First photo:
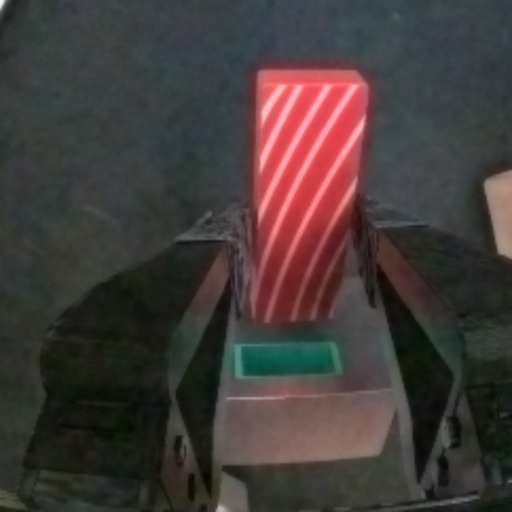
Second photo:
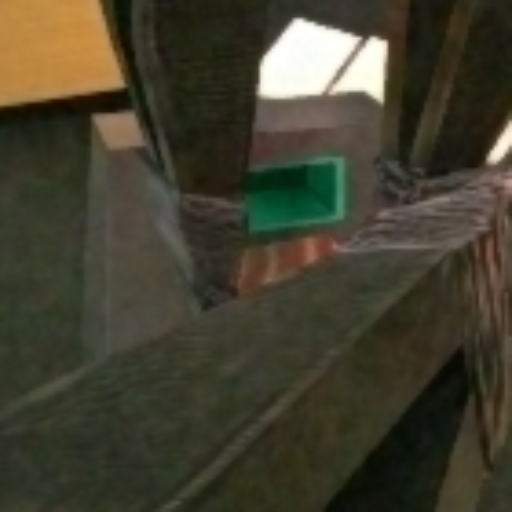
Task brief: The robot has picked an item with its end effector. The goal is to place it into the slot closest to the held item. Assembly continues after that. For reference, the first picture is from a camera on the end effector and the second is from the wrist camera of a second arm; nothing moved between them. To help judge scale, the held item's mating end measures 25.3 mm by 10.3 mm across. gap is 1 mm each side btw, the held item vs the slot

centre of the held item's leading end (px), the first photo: x=292, y=310
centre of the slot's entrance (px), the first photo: x=287, y=359
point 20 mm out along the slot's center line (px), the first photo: x=292, y=311
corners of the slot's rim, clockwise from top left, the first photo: x=241, y=346, x=329, y=343, x=335, y=372, x=242, y=376
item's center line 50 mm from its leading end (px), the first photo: x=305, y=169
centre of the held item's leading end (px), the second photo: x=266, y=268
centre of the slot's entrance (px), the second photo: x=270, y=196
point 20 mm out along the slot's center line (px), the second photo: x=289, y=220
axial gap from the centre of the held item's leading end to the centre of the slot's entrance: 9 mm
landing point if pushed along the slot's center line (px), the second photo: x=258, y=257
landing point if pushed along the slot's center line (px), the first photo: x=291, y=330
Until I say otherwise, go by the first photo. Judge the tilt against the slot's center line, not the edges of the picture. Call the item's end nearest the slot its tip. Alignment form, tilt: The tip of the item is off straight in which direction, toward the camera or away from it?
The tip is off straight by 3° away from the camera.
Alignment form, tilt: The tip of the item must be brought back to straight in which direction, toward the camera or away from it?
The tip must be brought back 3° toward the camera.
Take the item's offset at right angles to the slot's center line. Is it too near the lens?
No
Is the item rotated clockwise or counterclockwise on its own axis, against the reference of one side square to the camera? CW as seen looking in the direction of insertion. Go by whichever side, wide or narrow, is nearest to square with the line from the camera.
counterclockwise
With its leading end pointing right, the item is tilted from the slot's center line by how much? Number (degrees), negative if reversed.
0
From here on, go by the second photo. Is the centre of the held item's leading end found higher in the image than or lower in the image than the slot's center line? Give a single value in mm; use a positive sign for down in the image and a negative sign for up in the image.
13
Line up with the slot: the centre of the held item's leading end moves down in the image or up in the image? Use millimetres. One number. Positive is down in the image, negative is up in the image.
-13
